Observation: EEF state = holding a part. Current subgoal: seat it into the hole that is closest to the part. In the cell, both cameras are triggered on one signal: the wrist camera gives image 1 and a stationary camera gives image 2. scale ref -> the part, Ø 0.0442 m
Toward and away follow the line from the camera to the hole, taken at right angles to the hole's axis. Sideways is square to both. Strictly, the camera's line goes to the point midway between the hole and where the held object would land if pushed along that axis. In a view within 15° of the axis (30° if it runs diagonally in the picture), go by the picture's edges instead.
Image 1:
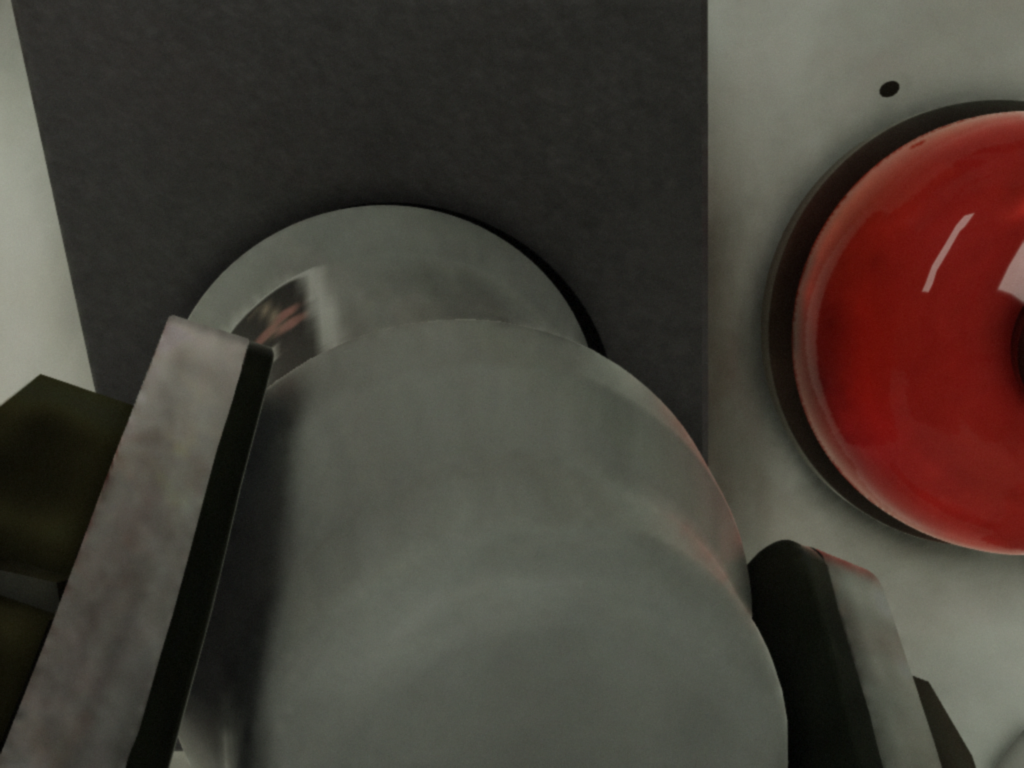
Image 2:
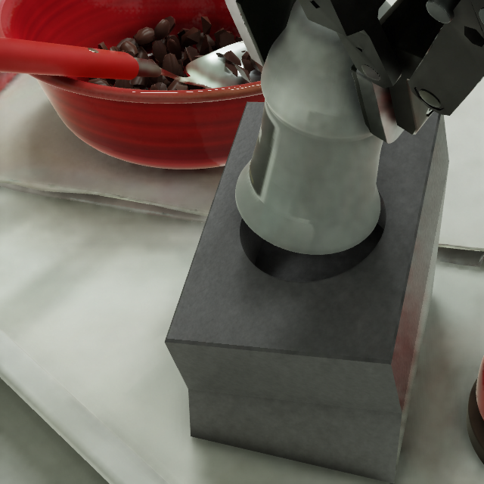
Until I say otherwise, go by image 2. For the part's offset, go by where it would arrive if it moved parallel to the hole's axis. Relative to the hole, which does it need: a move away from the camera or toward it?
toward
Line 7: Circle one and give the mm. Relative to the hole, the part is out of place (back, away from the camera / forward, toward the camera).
Back, away from the camera, 2.0 mm
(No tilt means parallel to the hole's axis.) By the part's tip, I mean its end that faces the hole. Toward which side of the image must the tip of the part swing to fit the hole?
Right
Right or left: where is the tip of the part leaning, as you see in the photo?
left
